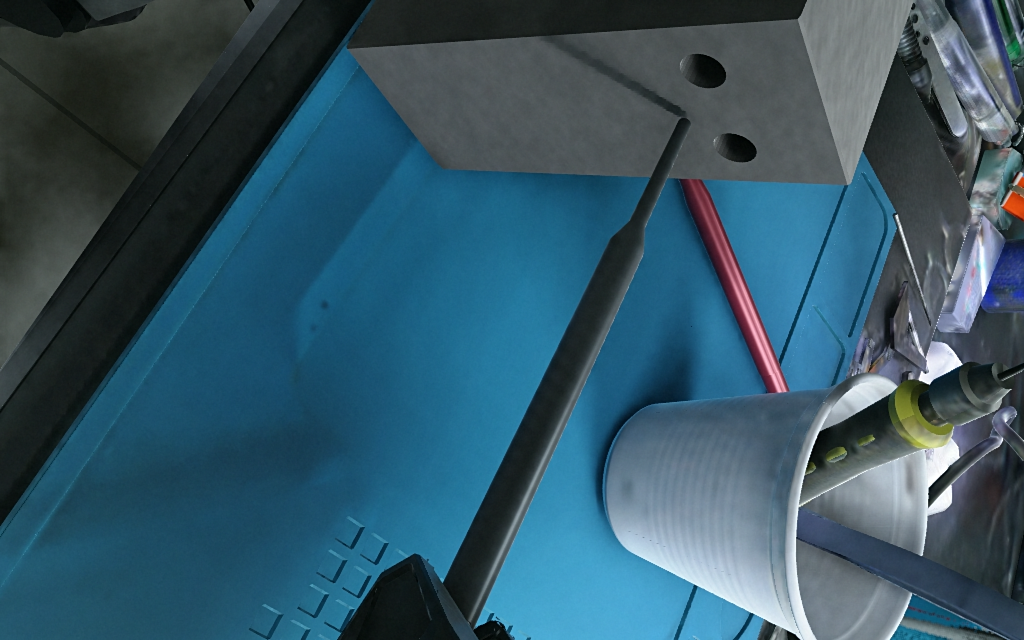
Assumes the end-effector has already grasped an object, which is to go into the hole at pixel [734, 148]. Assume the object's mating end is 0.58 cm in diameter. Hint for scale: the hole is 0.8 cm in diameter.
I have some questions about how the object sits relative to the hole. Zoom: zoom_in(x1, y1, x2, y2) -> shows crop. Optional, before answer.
zoom_in(530, 0, 840, 310)
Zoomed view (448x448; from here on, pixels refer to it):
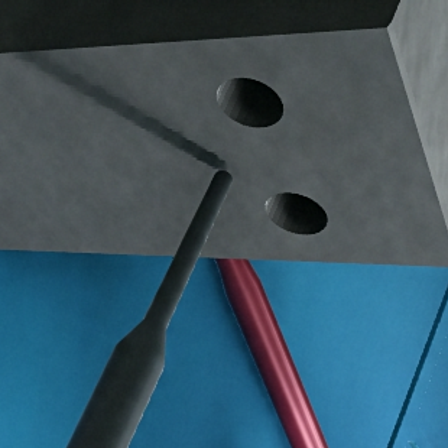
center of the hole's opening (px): [296, 214]
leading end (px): [223, 178]
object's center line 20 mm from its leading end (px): [174, 281]
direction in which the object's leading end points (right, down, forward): [0.39, -0.72, 0.58]
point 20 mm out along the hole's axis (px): [243, 342]
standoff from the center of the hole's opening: 1.7 mm
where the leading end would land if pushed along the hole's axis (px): [228, 167]
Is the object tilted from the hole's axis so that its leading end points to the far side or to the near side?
far side
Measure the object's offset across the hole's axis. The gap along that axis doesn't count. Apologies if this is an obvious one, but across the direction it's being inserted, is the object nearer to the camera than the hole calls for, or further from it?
nearer
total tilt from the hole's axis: 14 deg
